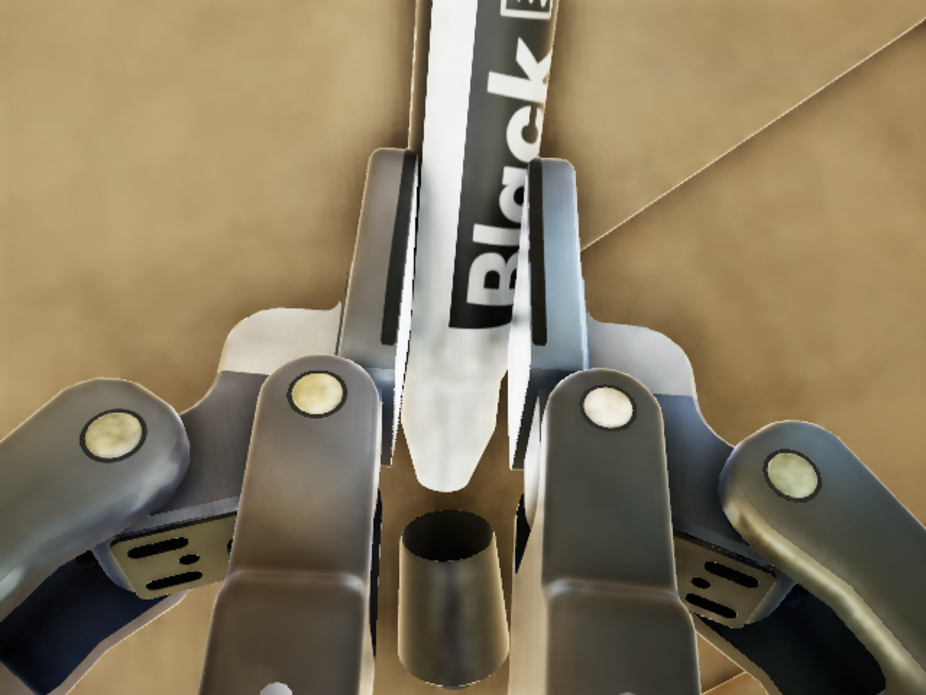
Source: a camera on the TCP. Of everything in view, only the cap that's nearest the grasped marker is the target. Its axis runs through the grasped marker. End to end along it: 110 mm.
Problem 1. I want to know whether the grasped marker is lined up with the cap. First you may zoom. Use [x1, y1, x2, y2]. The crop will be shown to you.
[260, 170, 710, 620]
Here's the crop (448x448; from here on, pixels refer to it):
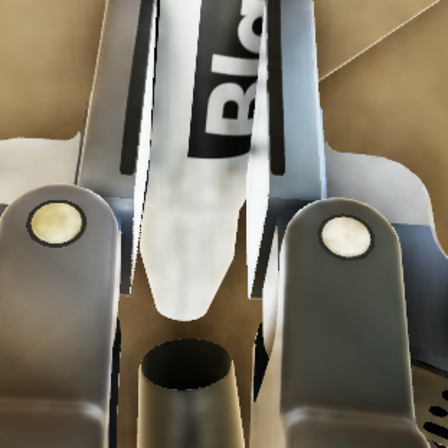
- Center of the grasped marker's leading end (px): (181, 306)
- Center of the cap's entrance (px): (186, 364)
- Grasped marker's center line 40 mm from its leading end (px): (204, 60)
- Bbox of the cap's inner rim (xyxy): [141, 339, 231, 391]
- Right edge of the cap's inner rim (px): (231, 361)
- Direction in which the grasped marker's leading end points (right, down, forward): [-0.09, 0.92, 0.38]
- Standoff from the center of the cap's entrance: 11 mm
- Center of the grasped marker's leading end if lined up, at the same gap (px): (182, 305)
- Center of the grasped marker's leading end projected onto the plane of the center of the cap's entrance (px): (185, 365)

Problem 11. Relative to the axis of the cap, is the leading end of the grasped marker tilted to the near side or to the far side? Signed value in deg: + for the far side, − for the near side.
1

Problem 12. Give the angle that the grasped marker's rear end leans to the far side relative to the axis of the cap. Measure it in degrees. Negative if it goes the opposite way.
-1

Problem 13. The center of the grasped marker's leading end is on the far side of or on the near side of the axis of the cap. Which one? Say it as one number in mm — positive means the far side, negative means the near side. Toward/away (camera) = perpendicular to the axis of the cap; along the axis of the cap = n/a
0

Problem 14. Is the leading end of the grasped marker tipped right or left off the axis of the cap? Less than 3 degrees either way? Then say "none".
Left

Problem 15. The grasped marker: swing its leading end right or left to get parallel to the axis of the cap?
Right
